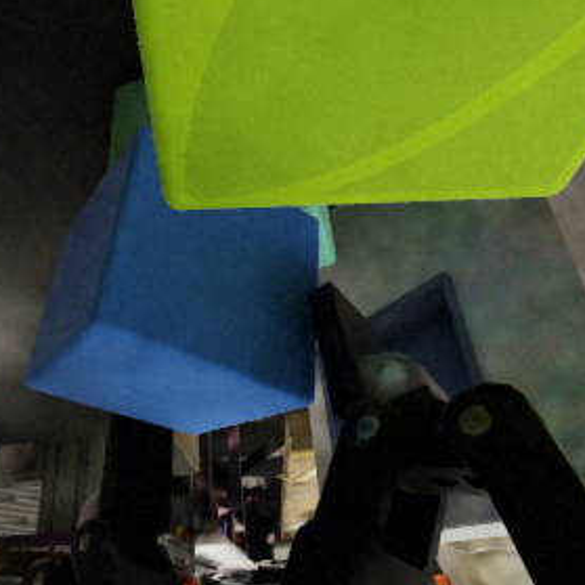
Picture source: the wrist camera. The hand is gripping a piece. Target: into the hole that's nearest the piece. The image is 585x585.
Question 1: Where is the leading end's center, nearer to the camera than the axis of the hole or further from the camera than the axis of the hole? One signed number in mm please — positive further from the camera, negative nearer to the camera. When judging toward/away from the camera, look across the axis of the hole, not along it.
-1.4

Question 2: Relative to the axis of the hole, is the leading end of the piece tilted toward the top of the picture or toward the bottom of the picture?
Down

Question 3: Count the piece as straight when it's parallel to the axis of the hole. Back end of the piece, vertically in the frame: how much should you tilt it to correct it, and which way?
8°, down

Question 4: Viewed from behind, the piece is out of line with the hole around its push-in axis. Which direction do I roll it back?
Counterclockwise

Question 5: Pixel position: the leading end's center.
[255, 335]

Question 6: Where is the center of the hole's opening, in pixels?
[391, 396]

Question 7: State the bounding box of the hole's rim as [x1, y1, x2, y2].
[323, 280, 495, 498]

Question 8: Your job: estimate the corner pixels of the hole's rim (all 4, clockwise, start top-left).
[323, 352], [445, 280], [495, 463], [343, 498]

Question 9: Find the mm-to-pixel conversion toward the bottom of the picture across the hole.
2.8

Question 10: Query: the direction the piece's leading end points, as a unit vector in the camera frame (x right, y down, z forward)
[0.85, 0.33, 0.41]

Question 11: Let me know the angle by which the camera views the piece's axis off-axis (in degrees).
60°

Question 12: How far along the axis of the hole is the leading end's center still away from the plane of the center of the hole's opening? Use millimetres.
59.8 mm

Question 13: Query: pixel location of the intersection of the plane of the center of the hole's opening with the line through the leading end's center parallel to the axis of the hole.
[399, 366]
